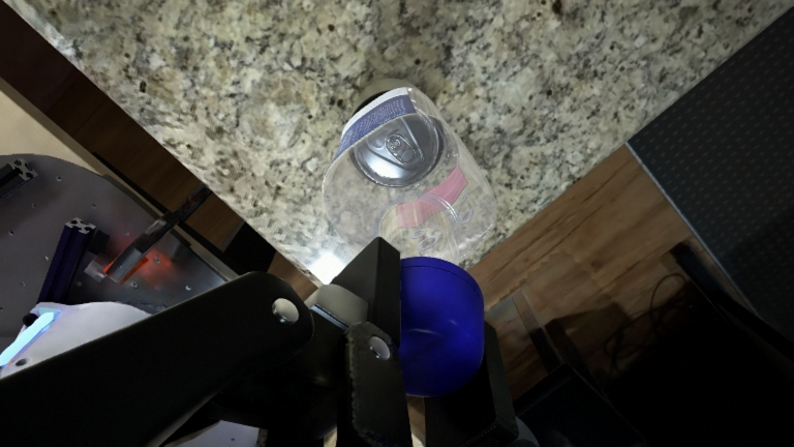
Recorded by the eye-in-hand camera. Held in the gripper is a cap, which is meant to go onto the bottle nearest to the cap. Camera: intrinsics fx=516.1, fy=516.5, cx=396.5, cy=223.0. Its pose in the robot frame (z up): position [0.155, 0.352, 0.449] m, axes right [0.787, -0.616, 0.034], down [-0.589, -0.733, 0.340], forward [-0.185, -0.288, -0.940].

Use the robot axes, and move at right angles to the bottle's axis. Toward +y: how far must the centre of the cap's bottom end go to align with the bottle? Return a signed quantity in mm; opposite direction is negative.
-0.8
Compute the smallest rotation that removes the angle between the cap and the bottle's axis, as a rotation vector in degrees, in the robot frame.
[-5, 15, 0]
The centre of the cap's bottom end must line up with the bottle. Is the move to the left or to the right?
Right
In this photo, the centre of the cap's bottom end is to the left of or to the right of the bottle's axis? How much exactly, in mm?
0.8 mm left
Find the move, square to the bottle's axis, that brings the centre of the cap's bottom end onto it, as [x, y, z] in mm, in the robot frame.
[0.5, -0.8, 0.0]
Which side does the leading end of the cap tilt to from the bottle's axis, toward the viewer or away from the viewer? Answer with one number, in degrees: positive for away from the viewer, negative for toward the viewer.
-12
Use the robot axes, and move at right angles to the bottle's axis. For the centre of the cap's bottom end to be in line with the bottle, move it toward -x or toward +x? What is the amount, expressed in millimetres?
0.5 mm +x
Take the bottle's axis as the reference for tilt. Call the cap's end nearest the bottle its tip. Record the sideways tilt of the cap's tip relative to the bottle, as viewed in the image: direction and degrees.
Right, 10°
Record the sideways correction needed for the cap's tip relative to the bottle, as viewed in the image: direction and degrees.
Left, 10°
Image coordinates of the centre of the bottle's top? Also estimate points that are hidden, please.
(419, 259)
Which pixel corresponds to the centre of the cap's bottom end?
(424, 302)
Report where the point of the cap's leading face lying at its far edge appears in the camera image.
(434, 344)
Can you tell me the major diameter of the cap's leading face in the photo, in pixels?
117
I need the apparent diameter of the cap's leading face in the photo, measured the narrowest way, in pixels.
88
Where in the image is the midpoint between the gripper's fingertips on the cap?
(413, 306)
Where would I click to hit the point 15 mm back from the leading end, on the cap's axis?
(420, 345)
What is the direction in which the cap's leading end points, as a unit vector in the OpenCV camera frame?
[0.11, -0.54, 0.83]
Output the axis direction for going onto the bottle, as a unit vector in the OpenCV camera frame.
[-0.03, -0.34, 0.94]
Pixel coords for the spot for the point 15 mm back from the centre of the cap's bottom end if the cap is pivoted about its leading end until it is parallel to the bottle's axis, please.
(429, 333)
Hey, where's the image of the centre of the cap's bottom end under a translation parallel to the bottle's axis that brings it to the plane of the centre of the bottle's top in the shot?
(416, 258)
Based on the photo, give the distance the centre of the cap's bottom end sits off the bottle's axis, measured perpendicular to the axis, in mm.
0.9
